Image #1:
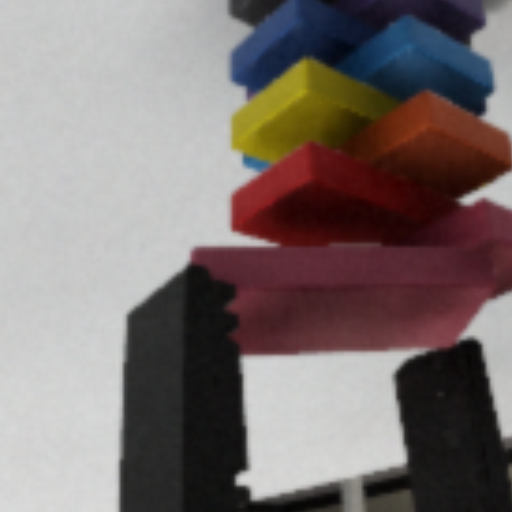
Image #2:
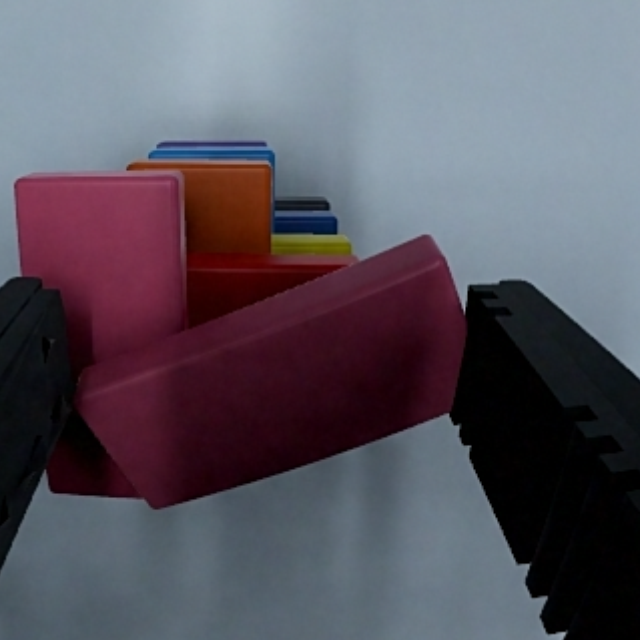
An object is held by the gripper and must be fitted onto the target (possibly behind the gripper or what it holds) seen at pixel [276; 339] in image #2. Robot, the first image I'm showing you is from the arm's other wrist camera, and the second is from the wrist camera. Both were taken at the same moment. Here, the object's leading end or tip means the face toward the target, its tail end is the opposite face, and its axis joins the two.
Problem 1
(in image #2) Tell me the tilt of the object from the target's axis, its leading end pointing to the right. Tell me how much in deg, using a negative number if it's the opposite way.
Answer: 1

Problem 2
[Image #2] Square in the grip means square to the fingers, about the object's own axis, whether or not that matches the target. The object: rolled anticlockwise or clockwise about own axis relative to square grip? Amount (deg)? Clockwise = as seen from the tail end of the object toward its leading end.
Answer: anticlockwise, 25 degrees

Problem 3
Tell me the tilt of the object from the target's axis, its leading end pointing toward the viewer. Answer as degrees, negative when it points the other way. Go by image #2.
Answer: 11

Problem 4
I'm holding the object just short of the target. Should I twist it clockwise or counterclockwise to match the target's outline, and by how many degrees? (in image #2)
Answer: Clockwise, 26 degrees.
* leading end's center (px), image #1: (331, 282)
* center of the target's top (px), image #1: (327, 227)
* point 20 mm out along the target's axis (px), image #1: (334, 355)
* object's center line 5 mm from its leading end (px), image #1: (337, 312)
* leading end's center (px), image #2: (280, 370)
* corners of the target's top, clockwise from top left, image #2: (185, 262), (370, 265), (359, 407), (187, 405)
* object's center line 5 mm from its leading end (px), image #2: (281, 396)
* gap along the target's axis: 9.0 mm
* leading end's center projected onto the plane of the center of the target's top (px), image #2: (277, 341)
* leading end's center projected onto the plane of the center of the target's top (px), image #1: (328, 226)

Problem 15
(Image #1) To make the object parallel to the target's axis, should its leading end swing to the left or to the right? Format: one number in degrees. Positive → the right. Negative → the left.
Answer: 7

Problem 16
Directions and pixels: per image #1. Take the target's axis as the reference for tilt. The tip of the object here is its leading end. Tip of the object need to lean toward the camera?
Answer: Yes

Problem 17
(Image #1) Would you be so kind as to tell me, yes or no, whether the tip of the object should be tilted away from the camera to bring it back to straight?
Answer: No
